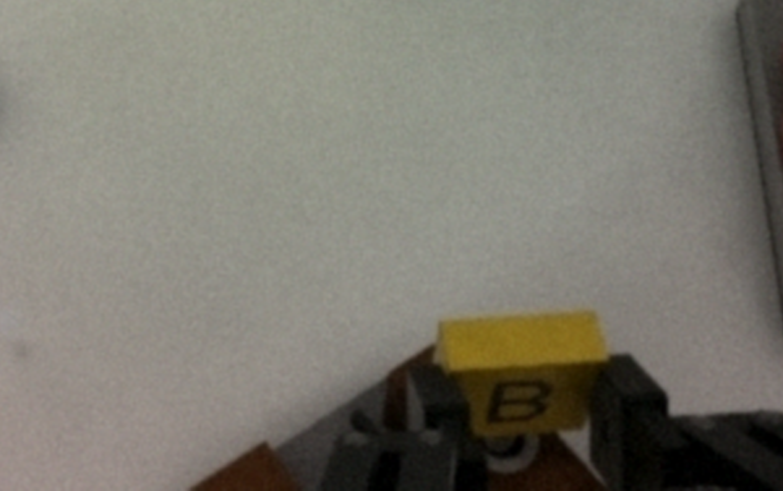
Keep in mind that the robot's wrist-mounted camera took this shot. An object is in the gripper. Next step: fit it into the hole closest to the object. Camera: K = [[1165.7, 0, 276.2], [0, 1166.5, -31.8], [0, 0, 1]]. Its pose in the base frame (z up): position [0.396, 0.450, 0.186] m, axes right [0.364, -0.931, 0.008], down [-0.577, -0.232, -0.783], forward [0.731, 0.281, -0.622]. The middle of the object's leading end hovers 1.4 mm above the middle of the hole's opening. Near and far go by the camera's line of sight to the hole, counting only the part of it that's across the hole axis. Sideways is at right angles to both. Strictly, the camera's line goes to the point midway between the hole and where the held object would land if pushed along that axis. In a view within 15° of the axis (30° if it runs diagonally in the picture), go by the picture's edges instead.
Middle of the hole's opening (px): (500, 436)
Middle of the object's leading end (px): (497, 439)
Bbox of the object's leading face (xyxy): [482, 426, 511, 453]
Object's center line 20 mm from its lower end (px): (511, 385)
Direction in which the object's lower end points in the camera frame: [0.01, 0.74, 0.68]
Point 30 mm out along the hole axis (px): (523, 340)
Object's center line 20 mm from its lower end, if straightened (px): (511, 377)
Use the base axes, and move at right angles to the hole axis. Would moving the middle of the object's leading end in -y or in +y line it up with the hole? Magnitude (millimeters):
0 mm
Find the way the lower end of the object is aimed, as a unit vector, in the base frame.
[0.07, 0.01, -1.00]
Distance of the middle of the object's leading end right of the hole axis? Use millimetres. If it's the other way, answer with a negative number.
0
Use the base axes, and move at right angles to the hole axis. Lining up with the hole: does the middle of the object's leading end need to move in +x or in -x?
+x
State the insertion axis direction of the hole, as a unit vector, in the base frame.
[0.00, 0.00, -1.00]
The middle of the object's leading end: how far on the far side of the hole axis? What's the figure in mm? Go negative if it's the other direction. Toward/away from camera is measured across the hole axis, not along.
-2
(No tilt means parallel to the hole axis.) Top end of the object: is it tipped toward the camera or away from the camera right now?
toward
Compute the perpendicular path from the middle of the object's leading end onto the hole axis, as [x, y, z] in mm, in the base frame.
[1.8, -0.4, 0.0]
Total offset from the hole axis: 2 mm
